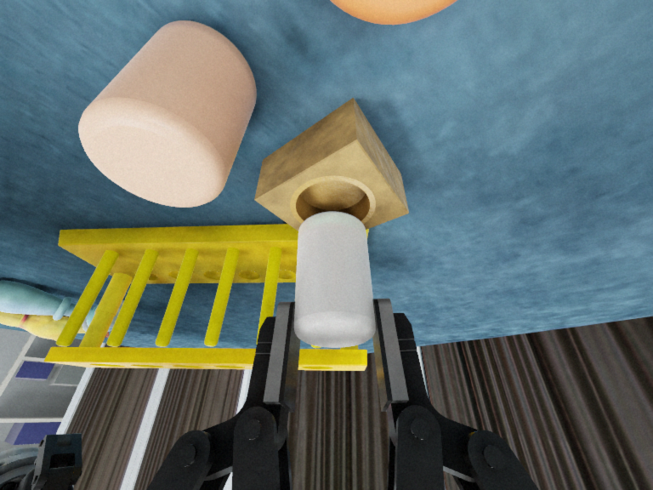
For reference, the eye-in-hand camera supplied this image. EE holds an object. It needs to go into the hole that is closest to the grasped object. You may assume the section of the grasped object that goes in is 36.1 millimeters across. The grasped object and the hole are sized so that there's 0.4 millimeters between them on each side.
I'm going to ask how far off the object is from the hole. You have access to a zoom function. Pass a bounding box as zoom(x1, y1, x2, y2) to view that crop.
zoom(230, 170, 460, 400)
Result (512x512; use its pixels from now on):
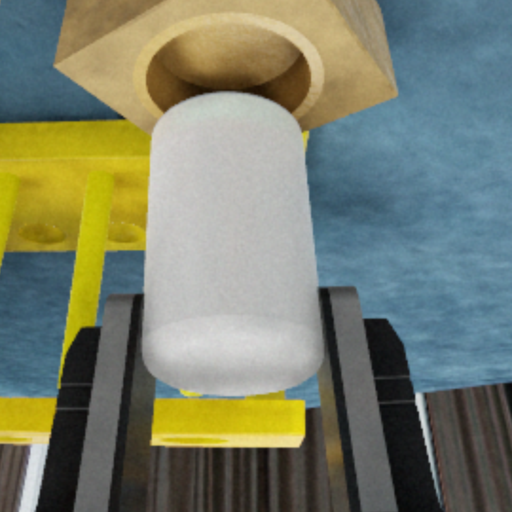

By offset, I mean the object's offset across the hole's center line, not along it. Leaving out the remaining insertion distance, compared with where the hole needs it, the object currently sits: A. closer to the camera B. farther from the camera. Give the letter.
B

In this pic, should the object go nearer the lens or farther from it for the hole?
Nearer

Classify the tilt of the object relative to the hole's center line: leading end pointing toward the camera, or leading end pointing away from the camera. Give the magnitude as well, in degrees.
away, 4 degrees

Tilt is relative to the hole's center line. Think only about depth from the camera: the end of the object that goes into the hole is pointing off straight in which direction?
Away from the camera

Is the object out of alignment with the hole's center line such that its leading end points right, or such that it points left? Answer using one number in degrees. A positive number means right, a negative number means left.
0

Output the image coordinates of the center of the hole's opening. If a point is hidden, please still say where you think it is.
(228, 84)

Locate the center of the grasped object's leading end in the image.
(226, 143)

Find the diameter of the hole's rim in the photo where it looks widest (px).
165 px

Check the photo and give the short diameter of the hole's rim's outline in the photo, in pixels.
109 px

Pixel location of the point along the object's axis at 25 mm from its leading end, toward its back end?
(227, 233)

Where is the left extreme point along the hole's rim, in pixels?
(145, 85)

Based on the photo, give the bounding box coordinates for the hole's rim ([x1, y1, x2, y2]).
[145, 23, 311, 132]

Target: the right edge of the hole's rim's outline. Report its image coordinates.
(311, 84)

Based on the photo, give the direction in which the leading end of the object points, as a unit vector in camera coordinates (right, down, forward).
[0.01, -0.80, 0.60]

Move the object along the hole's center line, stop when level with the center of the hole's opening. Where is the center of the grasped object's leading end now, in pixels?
(226, 124)
